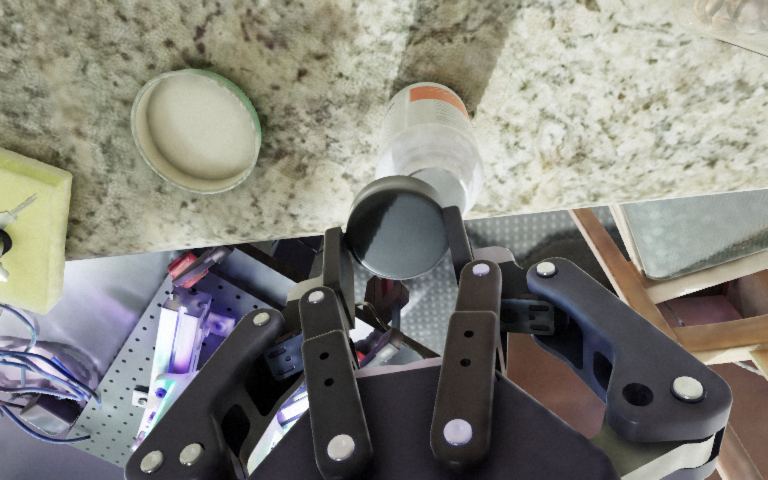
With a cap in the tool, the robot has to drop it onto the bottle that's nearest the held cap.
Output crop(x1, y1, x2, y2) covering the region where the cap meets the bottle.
crop(260, 70, 520, 330)
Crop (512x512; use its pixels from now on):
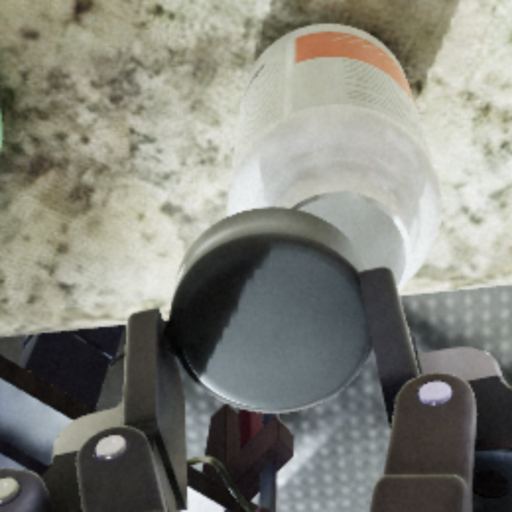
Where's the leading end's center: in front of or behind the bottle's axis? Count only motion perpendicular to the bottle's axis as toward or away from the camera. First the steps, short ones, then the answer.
Leading end at (272, 296), bottle at (337, 260)
Gap along the axis ≈ 13.7 mm
Pushed straight on, it lands at (274, 265)
Its miss has a component of 4.2 px away from the viewer
Scale that way ≈ 4.15 px/mm
Offset = 4.2 / 4.15 = 1.0 mm
So: Behind
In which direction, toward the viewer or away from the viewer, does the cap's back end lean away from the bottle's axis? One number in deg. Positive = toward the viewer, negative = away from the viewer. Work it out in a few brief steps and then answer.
If it were straight, the cap would be seen about 29° from end-on
It's seen about 29° from end-on
Its back end leans 29 - 29 = 0°
So: 0
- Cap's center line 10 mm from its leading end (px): (272, 321)
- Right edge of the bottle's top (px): (412, 258)
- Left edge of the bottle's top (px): (263, 262)
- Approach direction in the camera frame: [0.04, -0.51, 0.86]
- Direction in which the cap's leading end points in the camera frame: [0.03, -0.51, 0.86]
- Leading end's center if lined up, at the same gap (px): (340, 290)
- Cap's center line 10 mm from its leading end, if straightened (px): (271, 321)
